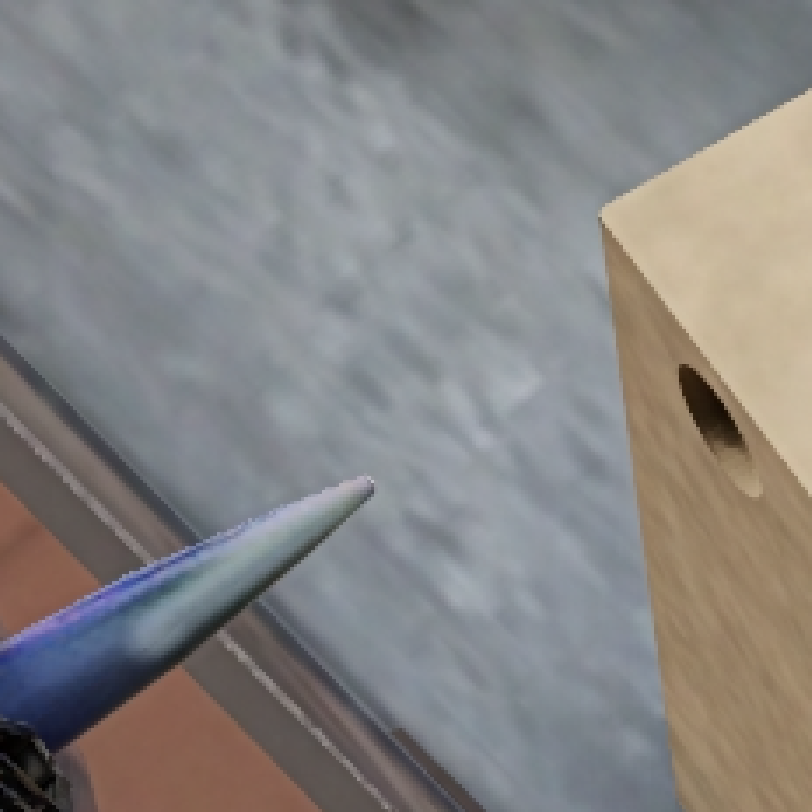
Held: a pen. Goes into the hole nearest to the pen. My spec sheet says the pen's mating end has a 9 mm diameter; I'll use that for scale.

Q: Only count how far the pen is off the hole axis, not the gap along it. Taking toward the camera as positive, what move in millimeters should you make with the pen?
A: 5 mm
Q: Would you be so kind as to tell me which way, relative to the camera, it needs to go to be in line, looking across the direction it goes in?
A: Toward the camera
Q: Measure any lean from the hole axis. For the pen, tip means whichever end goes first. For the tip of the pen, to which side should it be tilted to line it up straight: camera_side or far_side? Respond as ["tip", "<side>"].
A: ["tip", "far_side"]
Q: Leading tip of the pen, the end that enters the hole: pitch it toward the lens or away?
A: Away
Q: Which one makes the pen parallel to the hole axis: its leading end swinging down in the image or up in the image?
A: Down
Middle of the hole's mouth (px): (719, 430)
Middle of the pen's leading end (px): (372, 482)
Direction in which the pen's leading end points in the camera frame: [0.85, -0.53, 0.06]
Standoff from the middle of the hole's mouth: 2.1 cm
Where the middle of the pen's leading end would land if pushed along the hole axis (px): (641, 330)
